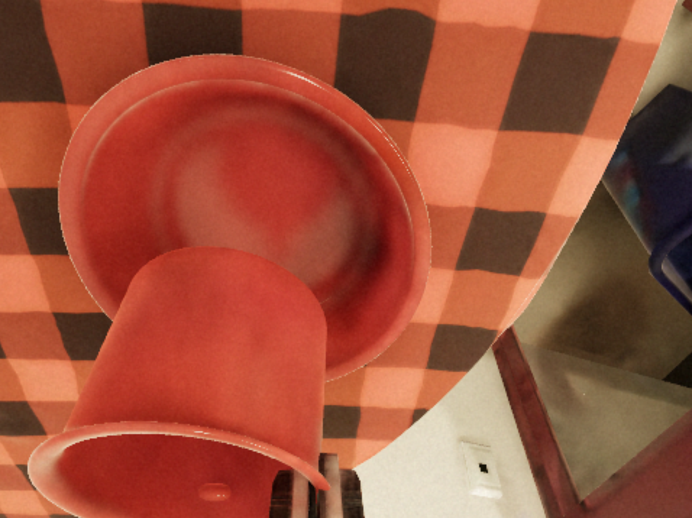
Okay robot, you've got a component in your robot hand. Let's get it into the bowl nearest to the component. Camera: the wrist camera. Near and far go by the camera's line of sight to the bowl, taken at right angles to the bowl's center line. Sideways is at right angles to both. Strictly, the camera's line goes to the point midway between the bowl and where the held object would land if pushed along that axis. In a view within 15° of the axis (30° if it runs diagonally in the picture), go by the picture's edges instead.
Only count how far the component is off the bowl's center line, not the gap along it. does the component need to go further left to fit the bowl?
no
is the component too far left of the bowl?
yes
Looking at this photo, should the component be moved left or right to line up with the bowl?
It should be moved right.
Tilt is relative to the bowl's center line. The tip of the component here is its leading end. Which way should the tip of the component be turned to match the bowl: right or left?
Right
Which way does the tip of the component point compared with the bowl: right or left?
Left
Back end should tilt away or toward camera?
toward
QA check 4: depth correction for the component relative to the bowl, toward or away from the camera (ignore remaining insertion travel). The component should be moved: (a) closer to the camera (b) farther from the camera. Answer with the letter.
a
